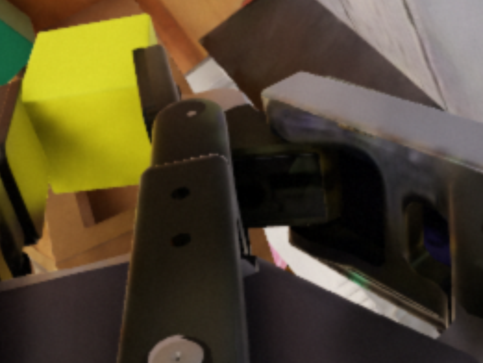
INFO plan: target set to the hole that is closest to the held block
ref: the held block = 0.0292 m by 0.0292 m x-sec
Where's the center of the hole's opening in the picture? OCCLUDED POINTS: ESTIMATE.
x=128, y=164
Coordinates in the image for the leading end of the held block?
x=116, y=148
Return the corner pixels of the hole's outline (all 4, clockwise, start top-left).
x=63, y=153, x=166, y=106, x=202, y=175, x=84, y=229
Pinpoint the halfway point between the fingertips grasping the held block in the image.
x=91, y=109
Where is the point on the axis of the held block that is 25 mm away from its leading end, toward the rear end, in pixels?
x=90, y=69
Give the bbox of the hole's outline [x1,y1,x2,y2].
[63, 106, 202, 229]
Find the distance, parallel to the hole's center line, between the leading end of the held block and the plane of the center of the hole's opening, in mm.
18.5 mm
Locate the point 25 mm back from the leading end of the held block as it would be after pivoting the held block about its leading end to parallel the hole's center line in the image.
x=77, y=73
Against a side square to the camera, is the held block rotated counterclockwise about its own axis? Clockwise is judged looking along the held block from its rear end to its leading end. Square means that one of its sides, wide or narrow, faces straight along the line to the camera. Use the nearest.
No
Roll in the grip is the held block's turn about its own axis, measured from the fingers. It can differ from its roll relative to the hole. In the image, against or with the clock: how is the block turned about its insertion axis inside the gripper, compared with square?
with the clock
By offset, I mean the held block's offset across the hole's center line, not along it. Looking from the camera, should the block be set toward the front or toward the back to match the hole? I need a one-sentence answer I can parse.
It should be set toward the back.
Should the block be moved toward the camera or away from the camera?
away from the camera
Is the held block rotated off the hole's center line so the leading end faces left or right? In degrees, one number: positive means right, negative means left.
-7
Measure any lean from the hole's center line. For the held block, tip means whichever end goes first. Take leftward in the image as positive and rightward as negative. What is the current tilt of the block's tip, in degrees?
7°
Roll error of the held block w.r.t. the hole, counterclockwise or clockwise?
Clockwise
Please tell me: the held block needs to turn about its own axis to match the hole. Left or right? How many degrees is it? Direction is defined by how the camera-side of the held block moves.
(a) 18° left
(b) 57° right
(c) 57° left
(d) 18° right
d
